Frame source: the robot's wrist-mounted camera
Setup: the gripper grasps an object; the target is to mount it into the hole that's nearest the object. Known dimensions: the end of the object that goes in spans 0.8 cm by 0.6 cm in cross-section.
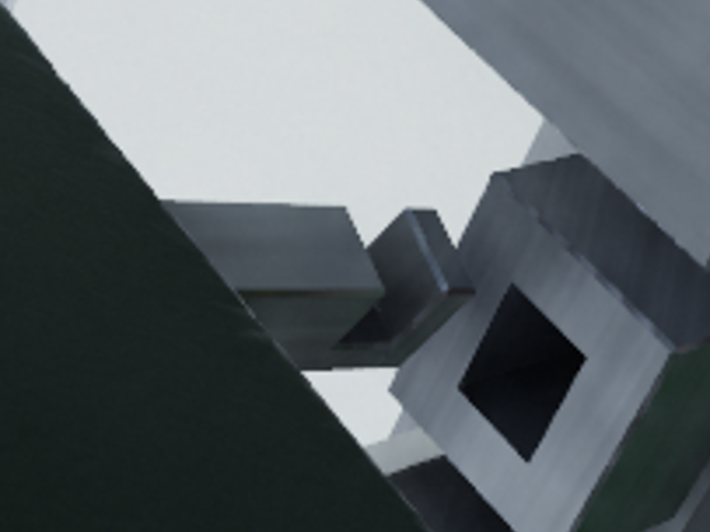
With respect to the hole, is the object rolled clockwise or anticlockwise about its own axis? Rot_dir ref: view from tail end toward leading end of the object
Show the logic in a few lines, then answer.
Across its leading end, its midline runs from [398, 245] to [439, 332]
Matched to the hole, that would run from [391, 254] to [446, 323]
So it's rolled about 15° clockwise
Answer: clockwise
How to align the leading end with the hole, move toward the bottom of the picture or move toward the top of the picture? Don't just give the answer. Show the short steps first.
Leading end at [418, 288], hole at [520, 373]
Gap along the axis ≈ 5.0 mm
Pushed straight in, it lands at [479, 271]
Its miss has a component of 109.4 px toward the top of the picture
Scale that way ≈ 17.14 px/mm
Offset = 109.4 / 17.14 = 6.4 mm
Answer: down
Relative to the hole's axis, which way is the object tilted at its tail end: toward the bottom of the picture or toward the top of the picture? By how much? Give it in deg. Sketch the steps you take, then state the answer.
Leading end at [418, 288]
10 mm back along its center line: [284, 288]
If it were straight, that would be at [288, 324]
The difference has a component of 35.0 px toward the top of the picture
At about 18.53 px/mm, that's 35.0 / 18.53 = 1.9 mm
Its tail end leans asin(1.9 / 10) = 11° that way, so its leading end points toward the bottom of the picture
Answer: 11 degrees up
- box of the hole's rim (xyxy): [456, 280, 587, 465]
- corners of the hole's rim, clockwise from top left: [511, 280], [587, 357], [529, 465], [456, 388]
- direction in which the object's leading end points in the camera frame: [0.73, 0.03, 0.68]
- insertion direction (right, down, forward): [0.71, -0.17, 0.68]
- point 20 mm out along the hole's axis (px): [261, 458]
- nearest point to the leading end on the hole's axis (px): [460, 393]
